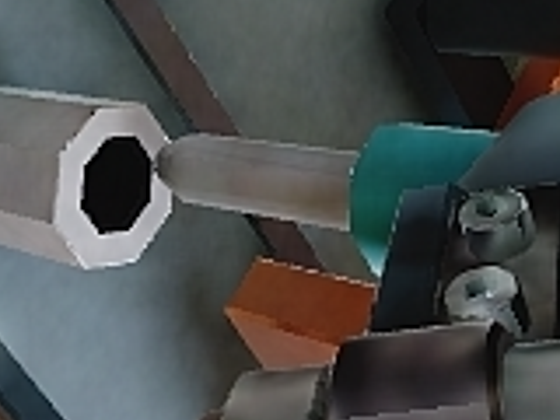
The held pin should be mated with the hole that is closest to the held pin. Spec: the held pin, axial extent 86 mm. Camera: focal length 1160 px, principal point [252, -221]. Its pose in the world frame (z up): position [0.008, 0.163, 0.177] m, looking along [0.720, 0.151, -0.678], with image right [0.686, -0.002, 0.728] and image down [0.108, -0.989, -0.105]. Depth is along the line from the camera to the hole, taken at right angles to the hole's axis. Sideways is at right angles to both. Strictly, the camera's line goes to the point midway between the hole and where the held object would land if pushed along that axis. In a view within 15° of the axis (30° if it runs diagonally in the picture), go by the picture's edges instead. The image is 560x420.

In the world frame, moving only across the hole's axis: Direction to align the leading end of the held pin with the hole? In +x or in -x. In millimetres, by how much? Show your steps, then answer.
Move down in the image ≈ 4.0 mm, along [-0.26, -0.97, 0.00]
Move away from the camera ≈ -6.1 mm, along [0.97, -0.26, 0.00]
x: 4.0 × -0.26 + -6.1 × 0.97 = -7.0 mm
So: -x, 7.0 mm
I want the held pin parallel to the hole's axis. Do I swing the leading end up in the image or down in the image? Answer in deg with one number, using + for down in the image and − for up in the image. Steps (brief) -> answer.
Leading end at [166, 163]
30 mm back along its center line: [324, 186]
If it were straight, that would be at [323, 191]
The difference has a component of 4.6 px up in the image
At about 8.17 px/mm, that's 4.6 / 8.17 = 0.6 mm
Its rear end leans asin(0.6 / 30) = 1° that way, so its leading end points down in the image
So: -1
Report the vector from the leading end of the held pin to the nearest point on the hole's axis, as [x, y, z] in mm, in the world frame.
[-6.9, -2.3, 0.0]
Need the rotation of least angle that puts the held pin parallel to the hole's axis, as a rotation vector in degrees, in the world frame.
[1, 0, 0]
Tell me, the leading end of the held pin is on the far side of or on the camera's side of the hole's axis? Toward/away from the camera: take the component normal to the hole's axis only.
far side
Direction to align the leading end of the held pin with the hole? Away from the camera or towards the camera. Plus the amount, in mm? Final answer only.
towards, 6.1 mm
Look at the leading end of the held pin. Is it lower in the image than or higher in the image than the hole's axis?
higher
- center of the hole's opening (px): [118, 184]
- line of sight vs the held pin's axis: 44°
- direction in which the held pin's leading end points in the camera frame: [-0.73, 0.12, 0.67]
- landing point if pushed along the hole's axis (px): [154, 161]
